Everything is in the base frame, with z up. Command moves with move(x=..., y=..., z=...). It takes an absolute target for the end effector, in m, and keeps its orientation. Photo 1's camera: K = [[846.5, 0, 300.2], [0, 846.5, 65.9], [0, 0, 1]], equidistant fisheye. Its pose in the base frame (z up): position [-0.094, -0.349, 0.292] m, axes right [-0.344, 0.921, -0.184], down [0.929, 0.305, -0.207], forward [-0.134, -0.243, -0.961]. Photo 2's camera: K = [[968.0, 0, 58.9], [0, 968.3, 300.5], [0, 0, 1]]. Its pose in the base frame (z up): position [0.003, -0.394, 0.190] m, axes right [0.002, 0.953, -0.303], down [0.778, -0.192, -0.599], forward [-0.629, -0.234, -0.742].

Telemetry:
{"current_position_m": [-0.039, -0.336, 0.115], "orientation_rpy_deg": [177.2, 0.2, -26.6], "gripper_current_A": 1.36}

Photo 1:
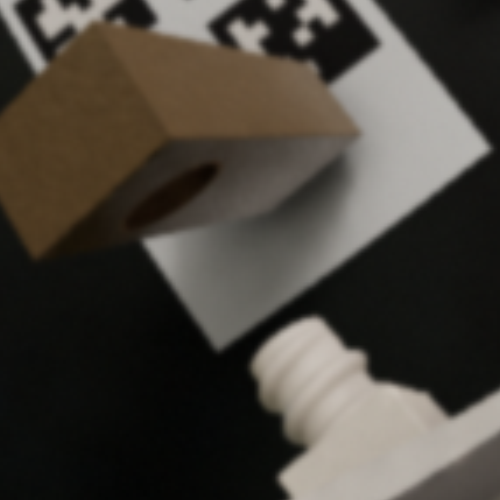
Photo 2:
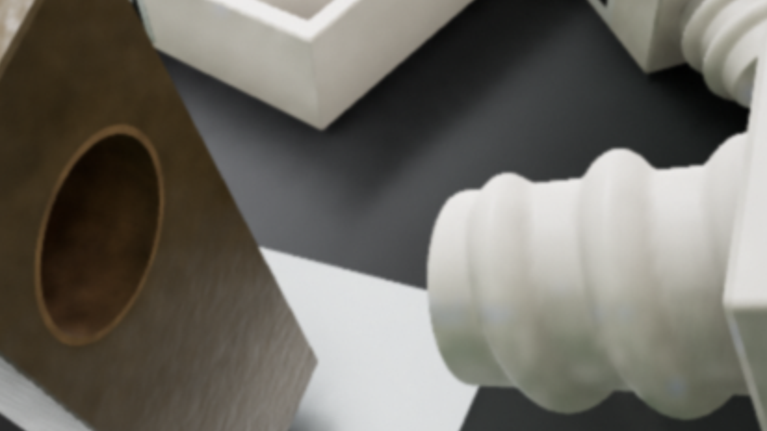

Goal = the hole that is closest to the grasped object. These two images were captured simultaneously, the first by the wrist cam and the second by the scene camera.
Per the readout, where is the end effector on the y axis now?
-0.336 m
